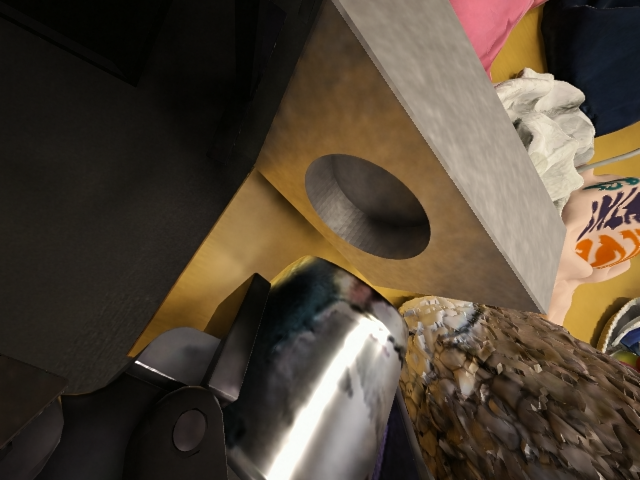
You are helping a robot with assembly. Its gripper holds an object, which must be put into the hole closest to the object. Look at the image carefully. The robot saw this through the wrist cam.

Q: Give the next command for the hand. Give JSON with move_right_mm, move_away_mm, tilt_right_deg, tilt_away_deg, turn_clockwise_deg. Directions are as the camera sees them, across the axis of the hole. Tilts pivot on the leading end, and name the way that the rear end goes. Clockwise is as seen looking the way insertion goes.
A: {"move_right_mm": -18.1, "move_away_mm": -7.9, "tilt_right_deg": 0, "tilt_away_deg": -1, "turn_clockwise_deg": 0}
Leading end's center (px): (351, 292)
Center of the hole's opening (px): (358, 215)
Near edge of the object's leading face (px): (367, 281)
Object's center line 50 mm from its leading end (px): (282, 396)
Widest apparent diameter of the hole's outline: 142 px
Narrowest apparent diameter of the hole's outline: 81 px
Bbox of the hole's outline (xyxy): [304, 153, 430, 259]
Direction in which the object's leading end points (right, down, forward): [0.59, -0.74, 0.33]
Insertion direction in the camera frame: [0.58, -0.73, 0.35]
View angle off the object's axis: 77°
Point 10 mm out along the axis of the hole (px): (348, 229)
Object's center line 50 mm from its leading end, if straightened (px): (283, 397)
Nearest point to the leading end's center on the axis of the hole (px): (321, 265)
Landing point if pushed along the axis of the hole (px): (383, 241)
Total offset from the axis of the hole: 19.8 mm
